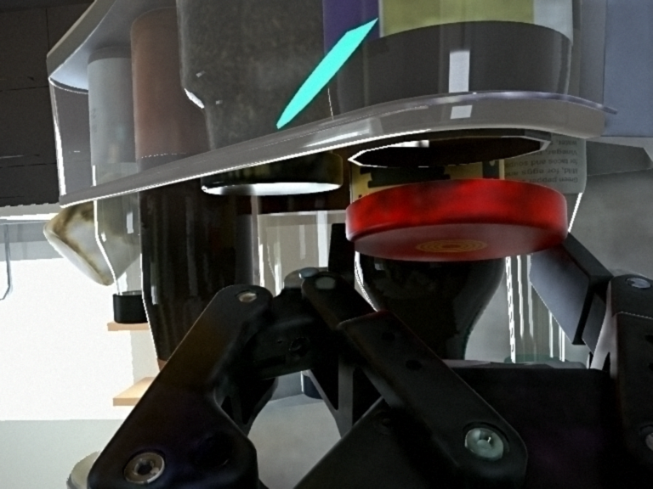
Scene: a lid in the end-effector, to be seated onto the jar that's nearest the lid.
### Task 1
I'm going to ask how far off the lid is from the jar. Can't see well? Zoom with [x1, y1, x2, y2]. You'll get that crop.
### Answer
[220, 0, 600, 380]
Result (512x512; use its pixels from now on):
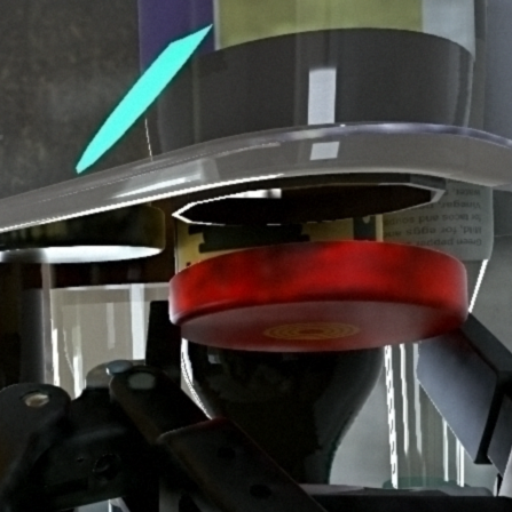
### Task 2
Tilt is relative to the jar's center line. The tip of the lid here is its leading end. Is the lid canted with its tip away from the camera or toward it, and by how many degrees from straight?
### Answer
Tip away from the camera, 13°
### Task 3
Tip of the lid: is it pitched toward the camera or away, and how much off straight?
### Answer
Away, 13°
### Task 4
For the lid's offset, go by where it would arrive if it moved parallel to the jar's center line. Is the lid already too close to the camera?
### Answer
No
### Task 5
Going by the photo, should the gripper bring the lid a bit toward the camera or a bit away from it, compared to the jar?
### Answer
A bit toward the camera, 4.8 mm.
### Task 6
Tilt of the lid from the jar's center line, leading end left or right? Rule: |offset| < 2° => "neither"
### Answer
neither
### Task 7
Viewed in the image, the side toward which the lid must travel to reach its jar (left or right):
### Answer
Left
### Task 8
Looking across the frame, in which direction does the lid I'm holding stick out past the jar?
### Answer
To the right.
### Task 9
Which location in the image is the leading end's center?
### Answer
[309, 284]
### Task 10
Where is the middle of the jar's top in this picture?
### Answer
[302, 209]
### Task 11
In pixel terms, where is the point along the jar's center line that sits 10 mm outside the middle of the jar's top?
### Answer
[304, 255]
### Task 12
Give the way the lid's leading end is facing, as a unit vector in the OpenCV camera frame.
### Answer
[0.01, -0.98, 0.19]
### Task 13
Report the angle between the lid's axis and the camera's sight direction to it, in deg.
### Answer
76
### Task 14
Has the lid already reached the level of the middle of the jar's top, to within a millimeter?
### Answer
no
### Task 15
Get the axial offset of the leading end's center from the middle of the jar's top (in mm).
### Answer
16.4
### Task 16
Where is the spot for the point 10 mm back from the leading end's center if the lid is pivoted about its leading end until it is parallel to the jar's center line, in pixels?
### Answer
[311, 328]
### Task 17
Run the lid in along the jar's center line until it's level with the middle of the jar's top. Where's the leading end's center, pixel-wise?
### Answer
[306, 212]
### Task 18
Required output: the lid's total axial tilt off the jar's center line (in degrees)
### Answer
13
